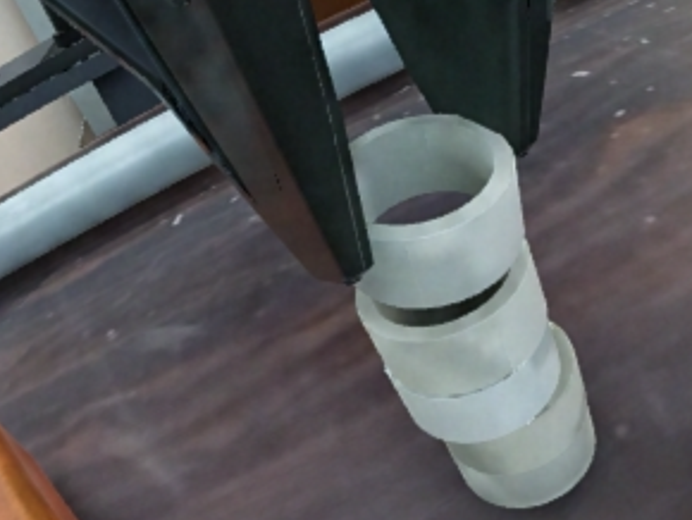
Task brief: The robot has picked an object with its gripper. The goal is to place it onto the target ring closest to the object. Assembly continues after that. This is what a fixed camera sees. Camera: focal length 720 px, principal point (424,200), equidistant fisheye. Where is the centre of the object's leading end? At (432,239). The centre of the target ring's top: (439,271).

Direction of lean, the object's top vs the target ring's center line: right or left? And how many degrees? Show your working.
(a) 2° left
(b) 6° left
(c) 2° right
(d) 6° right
Bottom at (432,239)
10 mm back along its center line: (415,172)
If it were straight, that would be at (403,170)
The difference has a component of 10.0 px right
At about 9.37 px/mm, that's 10.0 / 9.37 = 1.1 mm
Its top leans asin(1.1 / 10) = 6° that way, so its bottom points left
=> d
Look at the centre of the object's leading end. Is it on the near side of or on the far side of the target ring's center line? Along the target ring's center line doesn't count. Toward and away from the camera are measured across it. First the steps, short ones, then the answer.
Bottom at (432,239), target ring at (439,271)
Gap along the axis ≈ 3.0 mm
Pushed straight on, it lands at (440,259)
Its miss has a component of 10.9 px to the far side
Scale that way ≈ 5.29 px/mm
Offset = 10.9 / 5.29 = 2.1 mm
=> far side
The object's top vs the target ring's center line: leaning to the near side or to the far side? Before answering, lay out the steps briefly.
Bottom at (432,239)
10 mm back along its center line: (415,172)
If it were straight, that would be at (403,170)
The difference has a component of 5.7 px to the near side
At about 4.71 px/mm, that's 5.7 / 4.71 = 1.2 mm
Its top leans asin(1.2 / 10) = 7° that way, so its bottom points to the far side
=> near side
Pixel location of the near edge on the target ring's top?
(464,330)
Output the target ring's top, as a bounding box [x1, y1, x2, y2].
[354, 212, 528, 339]
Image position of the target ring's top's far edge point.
(419,223)
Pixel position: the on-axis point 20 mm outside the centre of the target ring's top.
(378,126)
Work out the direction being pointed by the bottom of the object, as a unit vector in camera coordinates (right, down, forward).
[0.19, 0.75, 0.63]
